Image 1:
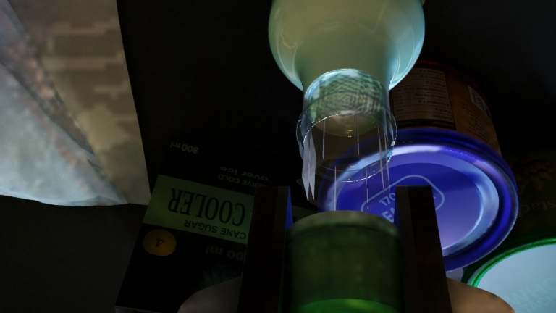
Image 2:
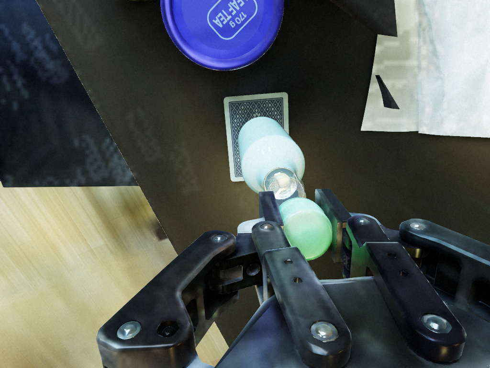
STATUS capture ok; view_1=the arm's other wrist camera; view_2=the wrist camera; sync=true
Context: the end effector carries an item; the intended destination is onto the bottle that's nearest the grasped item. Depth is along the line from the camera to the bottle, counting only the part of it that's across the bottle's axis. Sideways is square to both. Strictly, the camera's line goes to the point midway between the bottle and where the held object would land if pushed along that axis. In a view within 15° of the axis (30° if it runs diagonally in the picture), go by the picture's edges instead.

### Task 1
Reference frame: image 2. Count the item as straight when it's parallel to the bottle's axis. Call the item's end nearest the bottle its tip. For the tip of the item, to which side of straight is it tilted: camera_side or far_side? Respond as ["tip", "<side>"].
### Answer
["tip", "far_side"]
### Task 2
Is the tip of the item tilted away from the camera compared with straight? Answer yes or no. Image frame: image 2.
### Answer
yes
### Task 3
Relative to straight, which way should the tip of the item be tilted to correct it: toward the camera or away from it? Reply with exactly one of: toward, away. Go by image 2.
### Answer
toward
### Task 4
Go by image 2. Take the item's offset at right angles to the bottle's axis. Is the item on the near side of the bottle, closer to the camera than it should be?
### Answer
No
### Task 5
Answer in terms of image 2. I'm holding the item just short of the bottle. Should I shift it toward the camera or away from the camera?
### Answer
I should shift it toward the camera.
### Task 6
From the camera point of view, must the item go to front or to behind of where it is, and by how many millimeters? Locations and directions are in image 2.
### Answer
To front, 1.9 mm
